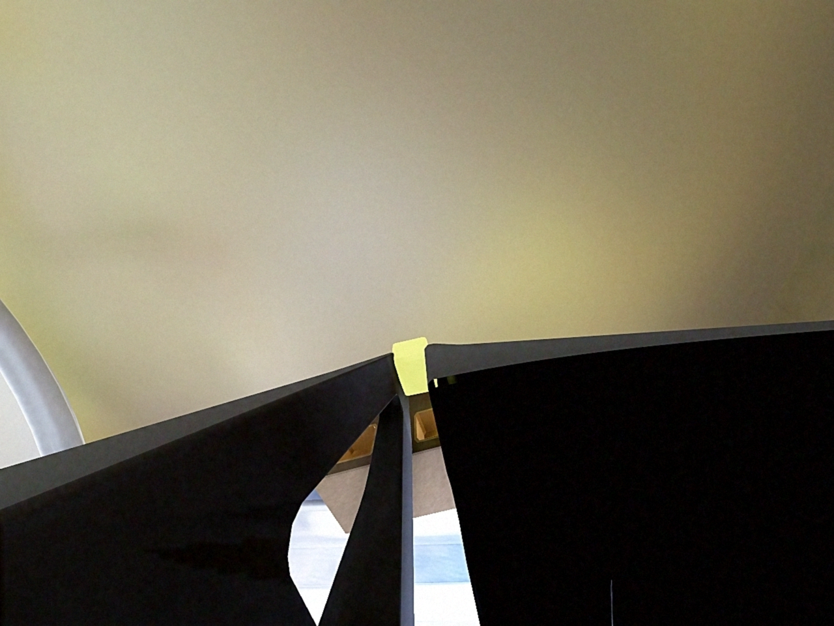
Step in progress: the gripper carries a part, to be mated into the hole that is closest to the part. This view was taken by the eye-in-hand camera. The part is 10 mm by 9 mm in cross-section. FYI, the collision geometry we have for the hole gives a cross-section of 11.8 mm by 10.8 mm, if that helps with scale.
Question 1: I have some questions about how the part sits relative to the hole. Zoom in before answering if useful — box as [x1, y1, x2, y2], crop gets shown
[330, 300, 500, 470]
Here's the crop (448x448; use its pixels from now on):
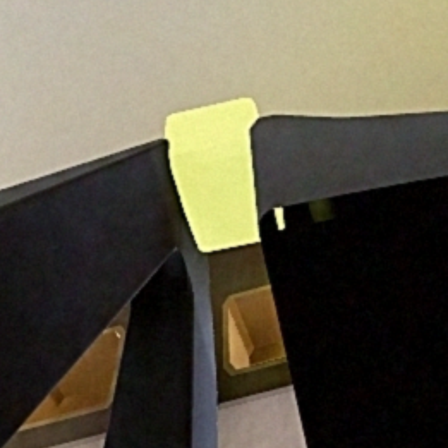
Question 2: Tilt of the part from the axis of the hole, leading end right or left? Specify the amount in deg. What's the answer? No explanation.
1.0° left
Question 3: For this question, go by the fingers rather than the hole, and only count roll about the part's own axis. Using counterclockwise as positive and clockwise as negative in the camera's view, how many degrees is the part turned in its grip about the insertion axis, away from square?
-2.4°
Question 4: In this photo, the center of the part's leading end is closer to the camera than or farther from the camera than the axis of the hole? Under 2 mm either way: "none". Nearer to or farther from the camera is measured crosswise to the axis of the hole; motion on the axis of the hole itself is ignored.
farther
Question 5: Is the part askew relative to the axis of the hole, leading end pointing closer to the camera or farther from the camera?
farther
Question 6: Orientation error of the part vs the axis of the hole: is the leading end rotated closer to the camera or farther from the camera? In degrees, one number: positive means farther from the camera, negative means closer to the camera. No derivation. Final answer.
8.9
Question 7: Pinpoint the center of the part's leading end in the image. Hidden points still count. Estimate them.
[241, 220]
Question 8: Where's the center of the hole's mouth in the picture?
[278, 320]
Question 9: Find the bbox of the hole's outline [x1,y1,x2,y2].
[228, 274, 335, 371]
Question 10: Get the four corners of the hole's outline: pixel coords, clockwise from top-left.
[228, 299], [321, 274], [335, 343], [229, 371]
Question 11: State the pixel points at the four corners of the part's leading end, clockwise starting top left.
[199, 201], [280, 184], [287, 241], [197, 259]
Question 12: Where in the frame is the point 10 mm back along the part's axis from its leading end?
[217, 154]
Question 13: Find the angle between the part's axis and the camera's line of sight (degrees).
46.1
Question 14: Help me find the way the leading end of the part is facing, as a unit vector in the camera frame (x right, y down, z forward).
[0.26, 0.83, 0.50]
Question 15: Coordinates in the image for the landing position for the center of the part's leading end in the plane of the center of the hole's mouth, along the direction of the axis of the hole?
[269, 295]
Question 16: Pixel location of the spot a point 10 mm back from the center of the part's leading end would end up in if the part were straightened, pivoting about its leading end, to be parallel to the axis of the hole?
[213, 147]
